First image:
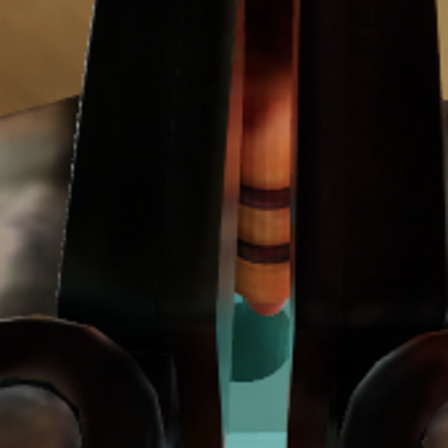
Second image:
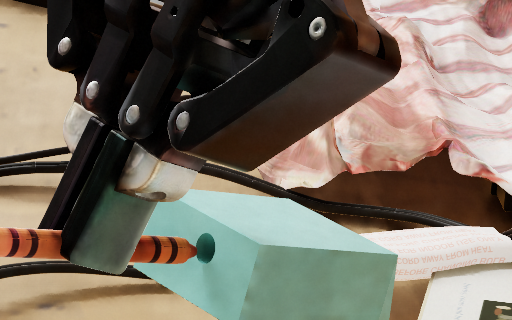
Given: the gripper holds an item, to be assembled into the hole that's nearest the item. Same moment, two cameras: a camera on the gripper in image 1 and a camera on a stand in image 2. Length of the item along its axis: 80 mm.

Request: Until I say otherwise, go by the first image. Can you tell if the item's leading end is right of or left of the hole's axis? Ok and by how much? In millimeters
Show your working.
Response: Leading end at (266,302), hole at (239,334)
Gap along the axis ≈ 2.0 mm
Pushed straight in, it lands at (264,316)
Its miss has a component of 22.7 px right
Scale that way ≈ 12.15 px/mm
Offset = 22.7 / 12.15 = 1.9 mm
So: Right, 1.9 mm
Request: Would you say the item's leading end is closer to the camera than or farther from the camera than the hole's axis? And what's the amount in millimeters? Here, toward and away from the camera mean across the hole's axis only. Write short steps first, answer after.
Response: The first image: leading end at (266,302), hole at (239,334)
The second image: leading end at (194,251), hole at (205,248)
Let g be the gap along the axis, d the offset away from the first image's camera, and s the offset to the right in the first image
s ≈ 1.9 mm
In the first image it looks 2.8 mm out along the axis: 0.58 g + 0.82 d - 0.01 s = 2.8
In the second image it looks 1.1 mm across the axis (down is positive): 0.9 d - 0.44 s = 1.1
Solving: g = 1.8 mm, d = 2.2 mm
So: Farther, 2.2 mm
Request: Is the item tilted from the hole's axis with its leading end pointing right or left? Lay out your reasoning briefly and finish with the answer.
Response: Leading end at (266,302)
30 mm back along its center line: (269,41)
If it were straight, that would be at (296,39)
The difference has a component of 26.6 px left
At about 14.71 px/mm, that's 26.6 / 14.71 = 1.8 mm
Its back end leans asin(1.8 / 30) = 3° that way, so its leading end points right
So: Right
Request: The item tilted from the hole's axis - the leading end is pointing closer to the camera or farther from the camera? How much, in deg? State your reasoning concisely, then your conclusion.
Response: If it were straight, the item would be seen about 36° from end-on
It's seen about 36° from end-on
Its back end leans 36 - 36 = 0°
So: 0°
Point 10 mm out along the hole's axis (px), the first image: (247,259)
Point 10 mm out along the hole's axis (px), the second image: (179,246)
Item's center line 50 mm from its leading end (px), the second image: (63,244)
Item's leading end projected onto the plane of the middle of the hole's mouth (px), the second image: (199,251)
